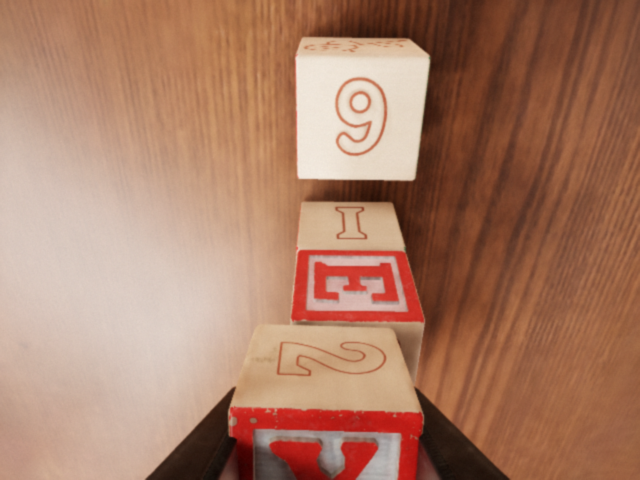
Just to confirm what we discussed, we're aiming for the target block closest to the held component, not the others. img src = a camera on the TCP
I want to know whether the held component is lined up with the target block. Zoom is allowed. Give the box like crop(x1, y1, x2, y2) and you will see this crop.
crop(140, 160, 460, 480)
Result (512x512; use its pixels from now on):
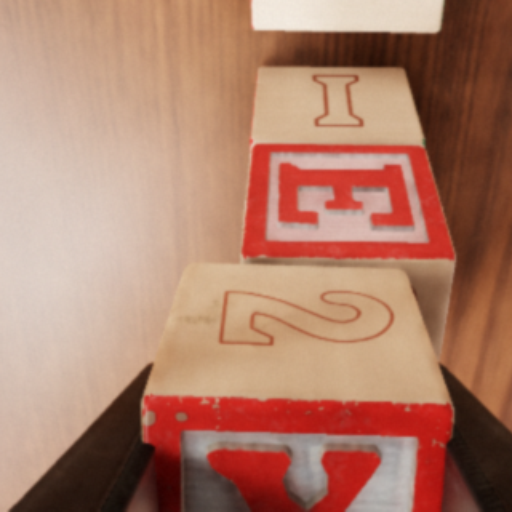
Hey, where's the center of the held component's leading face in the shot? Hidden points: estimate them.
[292, 362]
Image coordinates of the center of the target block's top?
[343, 338]
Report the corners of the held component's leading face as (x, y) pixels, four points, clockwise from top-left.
[183, 260], [408, 267], [393, 458], [184, 452]
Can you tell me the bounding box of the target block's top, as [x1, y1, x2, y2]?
[239, 256, 458, 409]
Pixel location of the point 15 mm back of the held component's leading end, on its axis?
[292, 432]
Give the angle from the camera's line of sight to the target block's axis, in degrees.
46
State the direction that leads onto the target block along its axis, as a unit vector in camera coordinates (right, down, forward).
[0.01, -0.50, 0.86]
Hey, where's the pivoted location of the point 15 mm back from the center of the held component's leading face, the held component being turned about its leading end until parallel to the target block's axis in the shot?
[291, 459]
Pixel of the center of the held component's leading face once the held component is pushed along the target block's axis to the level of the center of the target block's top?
[292, 337]
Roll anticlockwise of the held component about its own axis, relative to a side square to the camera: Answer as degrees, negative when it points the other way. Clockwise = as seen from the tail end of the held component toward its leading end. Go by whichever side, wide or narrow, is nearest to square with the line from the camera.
-2
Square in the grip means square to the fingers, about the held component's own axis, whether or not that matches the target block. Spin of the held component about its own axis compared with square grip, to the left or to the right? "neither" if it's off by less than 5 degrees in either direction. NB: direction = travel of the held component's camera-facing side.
neither
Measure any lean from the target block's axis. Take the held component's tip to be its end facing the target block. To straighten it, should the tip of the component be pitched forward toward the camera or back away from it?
The tip should be pitched forward toward the camera.
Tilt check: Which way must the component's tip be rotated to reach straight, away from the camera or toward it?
The tip must be rotated 16° toward the camera.
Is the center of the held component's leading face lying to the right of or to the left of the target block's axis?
Left
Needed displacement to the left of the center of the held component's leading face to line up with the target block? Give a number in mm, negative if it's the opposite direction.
-7.4
